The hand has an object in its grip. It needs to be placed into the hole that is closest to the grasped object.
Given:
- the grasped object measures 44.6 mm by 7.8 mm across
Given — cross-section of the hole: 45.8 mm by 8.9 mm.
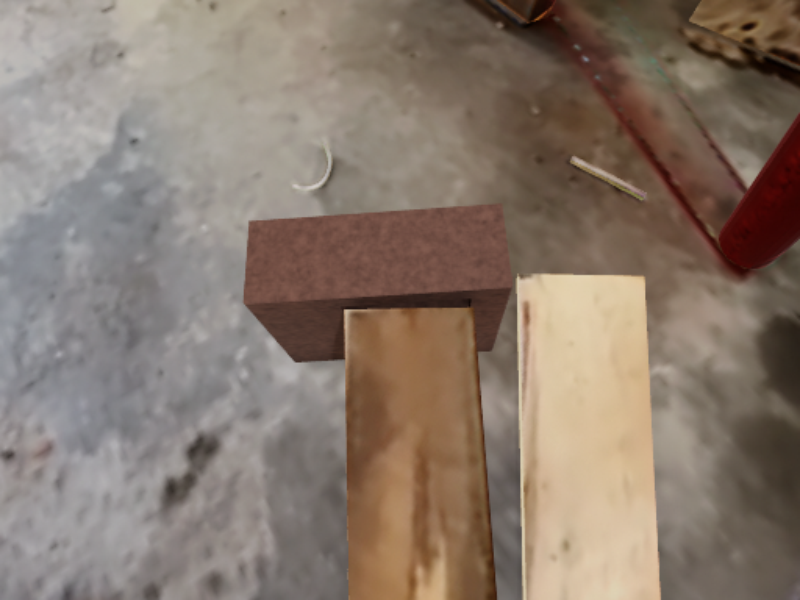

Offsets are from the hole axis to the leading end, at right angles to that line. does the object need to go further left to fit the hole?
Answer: yes

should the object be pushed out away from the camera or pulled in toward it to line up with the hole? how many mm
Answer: pushed out away from the camera, 2.5 mm

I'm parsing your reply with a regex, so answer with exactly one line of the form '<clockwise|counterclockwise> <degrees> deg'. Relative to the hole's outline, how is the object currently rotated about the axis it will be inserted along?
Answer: clockwise 3 deg

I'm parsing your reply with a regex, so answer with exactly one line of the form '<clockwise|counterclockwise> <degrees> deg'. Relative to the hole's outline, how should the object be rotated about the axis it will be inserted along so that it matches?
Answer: counterclockwise 3 deg
